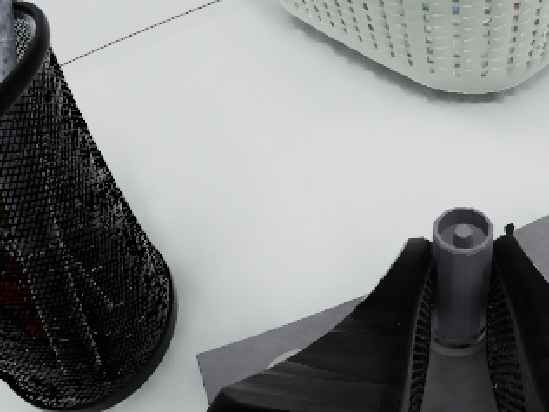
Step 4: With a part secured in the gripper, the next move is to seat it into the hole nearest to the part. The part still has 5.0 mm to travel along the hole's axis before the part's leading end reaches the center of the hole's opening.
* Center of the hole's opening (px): [456, 321]
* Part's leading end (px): [458, 319]
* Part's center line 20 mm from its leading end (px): [460, 275]
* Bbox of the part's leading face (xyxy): [428, 295, 488, 345]
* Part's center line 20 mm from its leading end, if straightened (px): [459, 277]
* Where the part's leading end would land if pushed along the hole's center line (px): [458, 328]
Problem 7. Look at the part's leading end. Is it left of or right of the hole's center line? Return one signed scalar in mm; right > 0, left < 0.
+0.4
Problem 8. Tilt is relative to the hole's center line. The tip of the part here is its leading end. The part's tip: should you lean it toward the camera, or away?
away
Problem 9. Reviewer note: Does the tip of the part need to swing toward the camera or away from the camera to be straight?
The tip needs to swing 2° away from the camera.
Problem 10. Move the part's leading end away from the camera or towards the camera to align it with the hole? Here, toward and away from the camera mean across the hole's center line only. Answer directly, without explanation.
Away
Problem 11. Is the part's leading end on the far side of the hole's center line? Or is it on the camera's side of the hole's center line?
Camera's side
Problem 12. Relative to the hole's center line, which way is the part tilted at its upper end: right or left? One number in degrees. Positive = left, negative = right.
-1
